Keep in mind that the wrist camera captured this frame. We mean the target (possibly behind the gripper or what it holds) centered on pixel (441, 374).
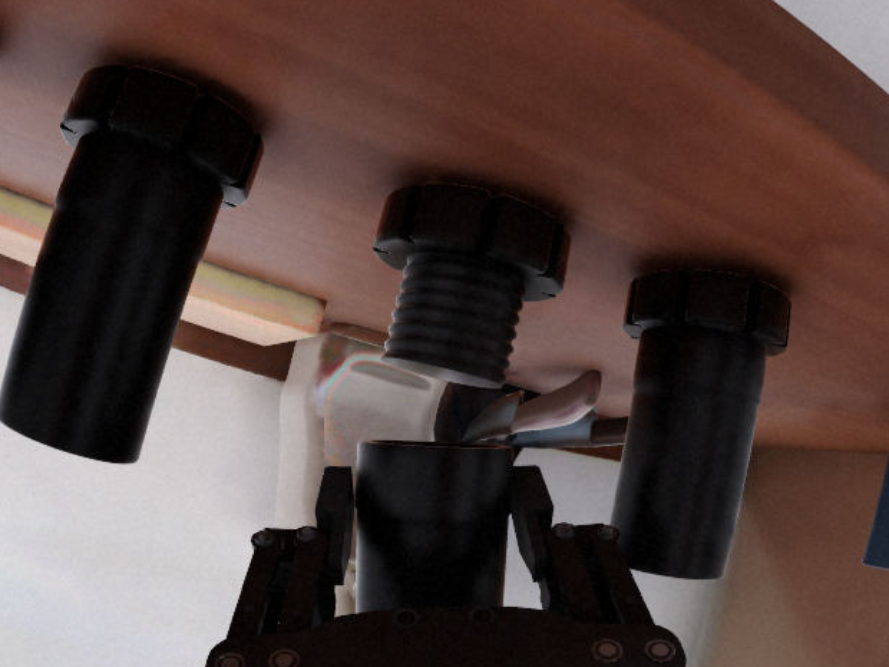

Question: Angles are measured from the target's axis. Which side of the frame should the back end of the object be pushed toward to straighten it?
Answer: Left
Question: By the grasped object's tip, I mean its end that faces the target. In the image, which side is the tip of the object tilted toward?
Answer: Left
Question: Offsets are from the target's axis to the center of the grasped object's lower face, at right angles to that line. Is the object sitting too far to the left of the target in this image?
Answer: No
